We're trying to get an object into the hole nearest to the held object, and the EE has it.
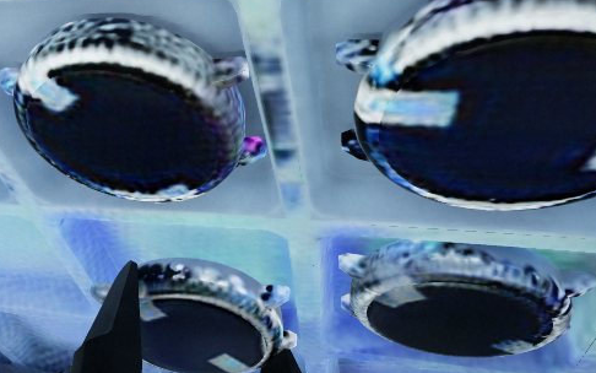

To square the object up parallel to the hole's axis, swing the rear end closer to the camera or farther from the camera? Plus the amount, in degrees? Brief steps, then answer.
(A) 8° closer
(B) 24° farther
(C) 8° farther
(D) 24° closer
If it were straight, the object would be seen about 66° from end-on
It's seen about 58° from end-on
Its rear end leans 66 - 58 = 8° closer to the camera, so its leading end points farther from the camera
Answer: C

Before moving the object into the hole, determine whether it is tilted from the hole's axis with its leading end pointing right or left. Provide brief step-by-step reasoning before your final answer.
Leading end at (195, 300)
10 mm back along its center line: (191, 333)
If it were straight, that would be at (188, 335)
The difference has a component of 2.4 px right
At about 3.97 px/mm, that's 2.4 / 3.97 = 0.6 mm
Its rear end leans asin(0.6 / 10) = 3° that way, so its leading end points left
Answer: Left
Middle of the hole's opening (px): (185, 286)
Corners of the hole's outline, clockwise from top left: (47, 215), (287, 233), (303, 346), (117, 321)
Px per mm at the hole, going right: 3.7
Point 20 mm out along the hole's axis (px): (169, 357)
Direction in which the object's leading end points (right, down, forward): [0.18, -0.72, 0.67]
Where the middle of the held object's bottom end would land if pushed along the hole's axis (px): (198, 287)
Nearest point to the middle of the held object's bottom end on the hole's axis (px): (182, 298)
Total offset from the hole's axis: 3.6 mm
